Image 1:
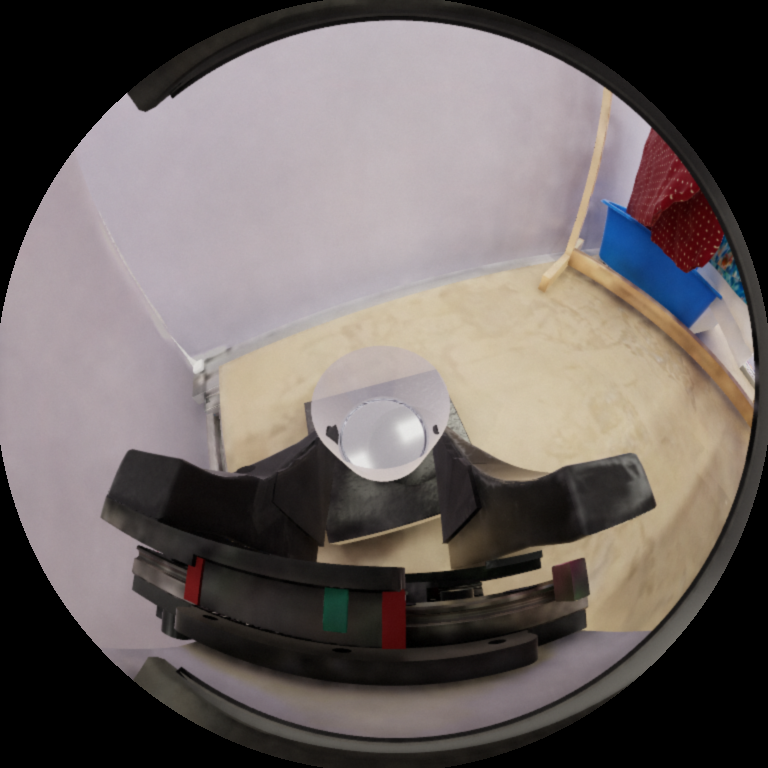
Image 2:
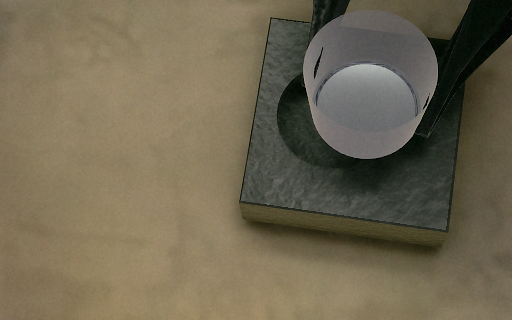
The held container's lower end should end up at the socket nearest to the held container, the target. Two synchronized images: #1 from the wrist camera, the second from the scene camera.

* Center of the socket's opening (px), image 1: (409, 443)
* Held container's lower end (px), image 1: (383, 437)
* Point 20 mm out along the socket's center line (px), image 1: (410, 430)
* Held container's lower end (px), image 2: (365, 109)
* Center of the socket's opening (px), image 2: (331, 115)
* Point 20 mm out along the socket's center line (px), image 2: (332, 101)
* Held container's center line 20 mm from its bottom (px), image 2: (367, 92)
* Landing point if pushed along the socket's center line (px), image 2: (364, 121)
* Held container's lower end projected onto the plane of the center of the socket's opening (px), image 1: (384, 448)
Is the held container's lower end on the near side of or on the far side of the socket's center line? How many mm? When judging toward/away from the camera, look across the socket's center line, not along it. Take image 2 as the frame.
Near side, 1.8 mm
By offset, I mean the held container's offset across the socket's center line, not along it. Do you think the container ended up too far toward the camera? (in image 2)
Yes
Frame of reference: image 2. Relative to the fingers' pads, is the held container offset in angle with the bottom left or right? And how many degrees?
Right, 1°
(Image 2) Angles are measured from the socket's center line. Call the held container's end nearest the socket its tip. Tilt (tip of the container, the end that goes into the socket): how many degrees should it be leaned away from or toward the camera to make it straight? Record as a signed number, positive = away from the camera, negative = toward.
3°
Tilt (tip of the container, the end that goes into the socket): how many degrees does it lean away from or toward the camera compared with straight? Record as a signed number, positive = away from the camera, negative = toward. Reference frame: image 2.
-3°
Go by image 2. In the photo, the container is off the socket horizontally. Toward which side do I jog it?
The left side
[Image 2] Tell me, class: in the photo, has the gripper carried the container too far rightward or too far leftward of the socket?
It has carried it too far rightward.
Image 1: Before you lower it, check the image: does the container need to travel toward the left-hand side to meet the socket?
No
